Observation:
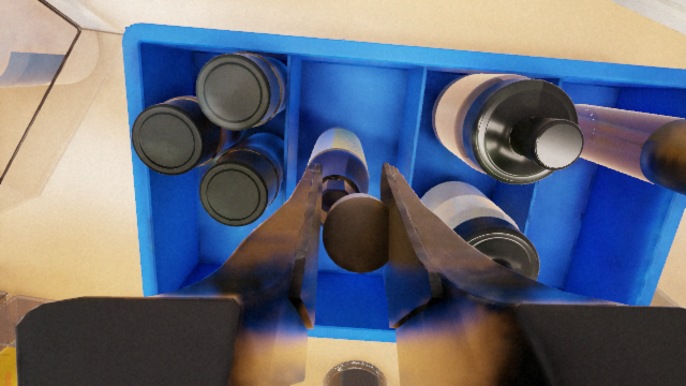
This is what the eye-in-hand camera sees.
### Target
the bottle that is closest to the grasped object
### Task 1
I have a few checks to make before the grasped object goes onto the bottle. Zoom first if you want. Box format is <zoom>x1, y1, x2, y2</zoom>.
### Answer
<zoom>300, 150, 440, 290</zoom>
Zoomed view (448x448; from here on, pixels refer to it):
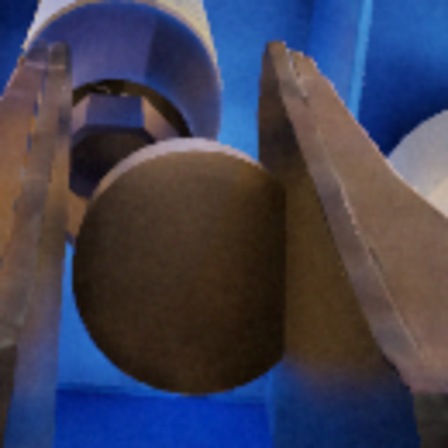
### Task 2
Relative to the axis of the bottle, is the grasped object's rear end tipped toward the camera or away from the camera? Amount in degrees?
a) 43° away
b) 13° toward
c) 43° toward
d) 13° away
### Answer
b
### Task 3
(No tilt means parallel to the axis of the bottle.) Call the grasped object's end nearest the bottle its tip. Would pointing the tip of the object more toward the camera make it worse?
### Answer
No
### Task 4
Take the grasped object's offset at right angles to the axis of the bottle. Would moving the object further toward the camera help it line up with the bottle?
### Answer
No
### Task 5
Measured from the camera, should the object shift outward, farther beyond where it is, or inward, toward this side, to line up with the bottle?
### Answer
Outward
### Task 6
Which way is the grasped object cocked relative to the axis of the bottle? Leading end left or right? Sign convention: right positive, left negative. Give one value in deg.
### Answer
0
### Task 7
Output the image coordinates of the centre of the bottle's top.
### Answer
(111, 192)
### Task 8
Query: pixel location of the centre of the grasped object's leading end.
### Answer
(188, 247)
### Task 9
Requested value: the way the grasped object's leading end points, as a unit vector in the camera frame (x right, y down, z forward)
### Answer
[0.00, -0.07, 1.00]
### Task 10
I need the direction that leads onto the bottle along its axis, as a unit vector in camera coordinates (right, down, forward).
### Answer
[0.00, -0.30, 0.95]
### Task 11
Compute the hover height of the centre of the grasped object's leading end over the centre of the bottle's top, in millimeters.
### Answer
23.7 mm
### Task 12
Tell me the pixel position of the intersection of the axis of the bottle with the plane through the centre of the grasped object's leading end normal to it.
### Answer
(107, 258)
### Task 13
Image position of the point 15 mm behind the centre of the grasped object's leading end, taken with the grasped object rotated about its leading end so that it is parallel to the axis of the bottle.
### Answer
(193, 299)
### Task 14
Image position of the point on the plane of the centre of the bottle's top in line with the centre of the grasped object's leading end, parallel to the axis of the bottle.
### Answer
(182, 183)
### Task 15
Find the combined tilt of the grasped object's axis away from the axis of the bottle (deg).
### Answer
13°
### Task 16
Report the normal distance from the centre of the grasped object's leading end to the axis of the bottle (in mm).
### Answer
10.0 mm
